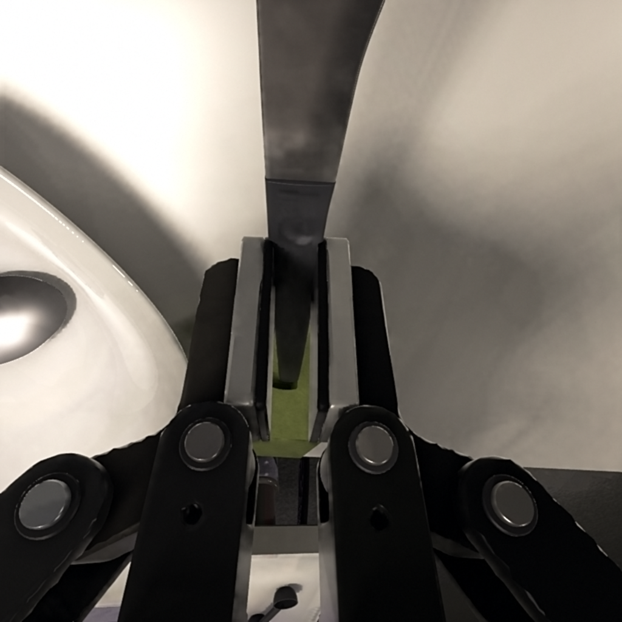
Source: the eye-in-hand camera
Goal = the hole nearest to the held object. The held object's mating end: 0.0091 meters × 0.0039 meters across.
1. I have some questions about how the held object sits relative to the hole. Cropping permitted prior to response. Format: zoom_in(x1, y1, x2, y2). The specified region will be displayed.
zoom_in(240, 320, 340, 420)
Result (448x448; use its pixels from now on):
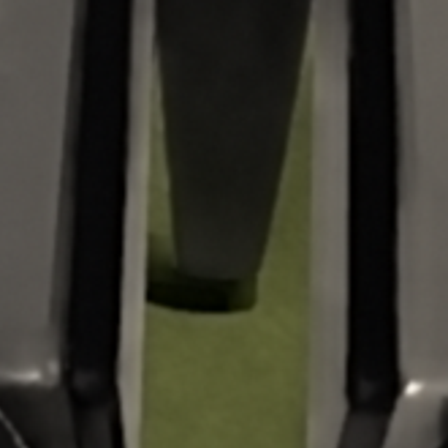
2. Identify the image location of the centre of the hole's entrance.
(194, 275)
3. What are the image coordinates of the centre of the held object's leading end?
(218, 263)
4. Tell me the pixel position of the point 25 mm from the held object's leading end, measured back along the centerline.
(224, 173)
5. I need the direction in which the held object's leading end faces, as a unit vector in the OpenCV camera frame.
[-0.08, 0.47, 0.88]
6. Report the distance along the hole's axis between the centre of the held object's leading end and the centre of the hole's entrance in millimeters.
4 mm
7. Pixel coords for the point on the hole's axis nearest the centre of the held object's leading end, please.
(203, 260)
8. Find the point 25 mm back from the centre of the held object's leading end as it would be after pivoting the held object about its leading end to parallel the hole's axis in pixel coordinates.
(288, 152)
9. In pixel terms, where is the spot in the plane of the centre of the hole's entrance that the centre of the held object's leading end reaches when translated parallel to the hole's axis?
(208, 278)
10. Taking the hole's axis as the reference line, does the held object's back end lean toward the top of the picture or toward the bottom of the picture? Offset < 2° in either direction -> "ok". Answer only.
down
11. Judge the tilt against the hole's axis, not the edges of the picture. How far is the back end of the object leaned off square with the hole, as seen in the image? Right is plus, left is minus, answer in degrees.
-13°
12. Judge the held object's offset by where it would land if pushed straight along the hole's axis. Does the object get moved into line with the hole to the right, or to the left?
left
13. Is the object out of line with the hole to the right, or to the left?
right
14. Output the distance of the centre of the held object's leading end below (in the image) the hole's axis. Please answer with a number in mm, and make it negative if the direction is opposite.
0
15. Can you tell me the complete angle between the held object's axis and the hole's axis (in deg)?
14°
